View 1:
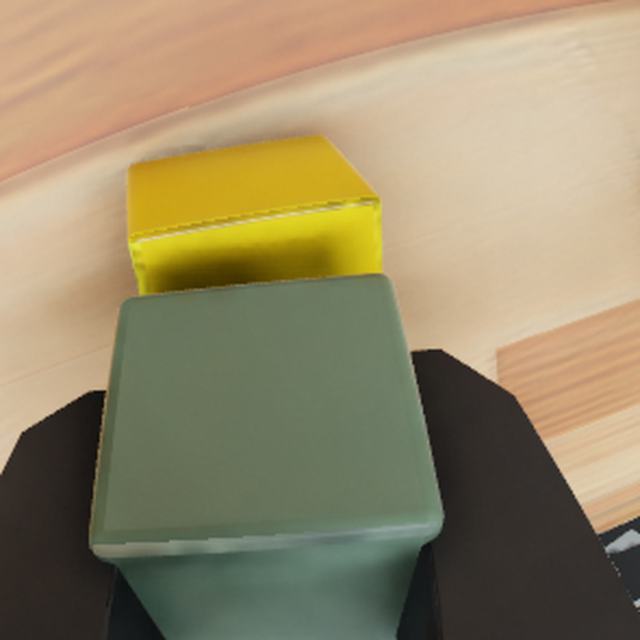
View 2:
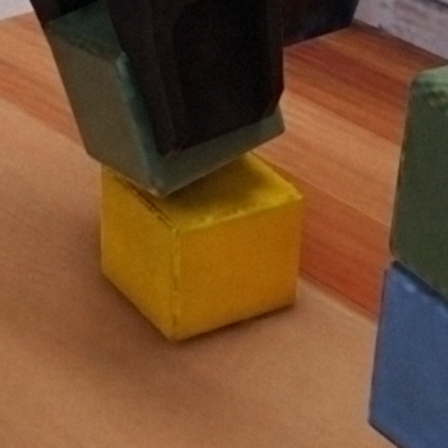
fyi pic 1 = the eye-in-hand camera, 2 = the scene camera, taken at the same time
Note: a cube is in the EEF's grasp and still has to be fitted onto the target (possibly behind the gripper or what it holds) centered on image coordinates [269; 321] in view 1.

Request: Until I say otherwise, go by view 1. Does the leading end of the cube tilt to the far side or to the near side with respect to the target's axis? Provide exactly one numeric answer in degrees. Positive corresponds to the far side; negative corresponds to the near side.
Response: -12
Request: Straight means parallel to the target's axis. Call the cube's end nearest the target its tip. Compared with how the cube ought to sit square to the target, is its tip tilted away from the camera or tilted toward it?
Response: Toward it
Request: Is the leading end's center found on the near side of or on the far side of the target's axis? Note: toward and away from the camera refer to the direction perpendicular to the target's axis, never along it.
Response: Far side
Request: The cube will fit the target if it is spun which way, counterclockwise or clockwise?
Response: clockwise
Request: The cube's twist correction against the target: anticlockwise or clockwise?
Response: The twist correction is clockwise.
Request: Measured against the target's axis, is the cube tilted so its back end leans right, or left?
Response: Left
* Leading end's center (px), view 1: (267, 370)
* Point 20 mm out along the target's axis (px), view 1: (305, 426)
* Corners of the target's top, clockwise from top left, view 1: (124, 235), (386, 193), (385, 393), (170, 432)
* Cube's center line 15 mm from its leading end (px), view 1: (271, 480)
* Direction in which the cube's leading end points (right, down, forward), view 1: [-0.02, -0.80, 0.60]
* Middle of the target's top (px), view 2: (202, 175)
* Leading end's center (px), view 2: (187, 146)
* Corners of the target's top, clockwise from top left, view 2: (97, 159), (226, 128), (308, 192), (174, 229)
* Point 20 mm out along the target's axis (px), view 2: (205, 82)
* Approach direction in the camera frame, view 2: [-0.10, 0.85, 0.52]
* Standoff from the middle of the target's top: 6.3 mm
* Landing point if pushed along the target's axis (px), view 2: (186, 175)
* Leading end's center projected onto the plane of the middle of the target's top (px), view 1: (258, 341)
